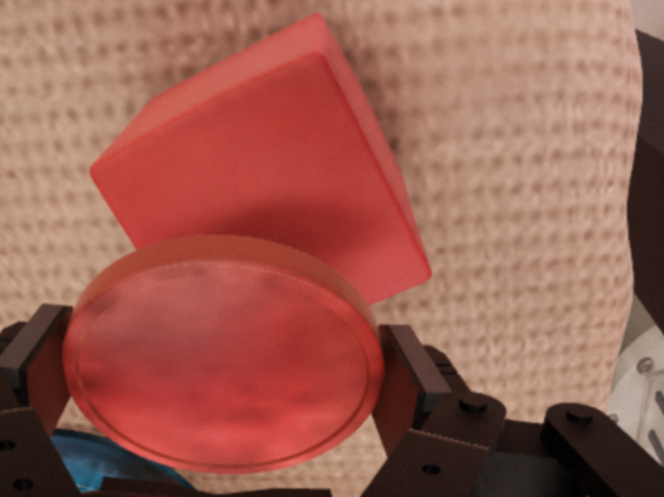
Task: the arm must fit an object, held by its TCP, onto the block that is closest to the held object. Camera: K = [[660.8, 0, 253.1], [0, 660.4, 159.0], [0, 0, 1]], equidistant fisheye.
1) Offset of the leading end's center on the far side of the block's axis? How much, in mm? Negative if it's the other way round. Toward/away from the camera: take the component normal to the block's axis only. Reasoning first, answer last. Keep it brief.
Leading end at (223, 359), block at (260, 227)
Gap along the axis ≈ 39.1 mm
Pushed straight on, it lands at (242, 272)
Its miss has a component of 48.0 px farther from the camera
Scale that way ≈ 3.2 px/mm
Offset = 48.0 / 3.2 = 15.0 mm
Answer: 15.0

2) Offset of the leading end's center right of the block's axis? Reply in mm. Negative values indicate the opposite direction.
-2.3

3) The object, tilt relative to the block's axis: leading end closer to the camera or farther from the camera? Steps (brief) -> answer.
Leading end at (223, 359)
10 mm back along its center line: (221, 392)
If it were straight, that would be at (217, 387)
The difference has a component of 4.4 px farther from the camera
At about 3.4 px/mm, that's 4.4 / 3.4 = 1.3 mm
Its back end leans asin(1.3 / 10) = 7° that way, so its leading end points closer to the camera
Answer: closer

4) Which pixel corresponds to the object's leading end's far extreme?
(203, 447)

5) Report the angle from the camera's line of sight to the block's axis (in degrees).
27 degrees

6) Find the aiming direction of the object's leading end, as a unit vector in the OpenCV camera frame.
[0.01, -0.49, 0.87]

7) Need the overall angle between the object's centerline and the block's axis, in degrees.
10 degrees
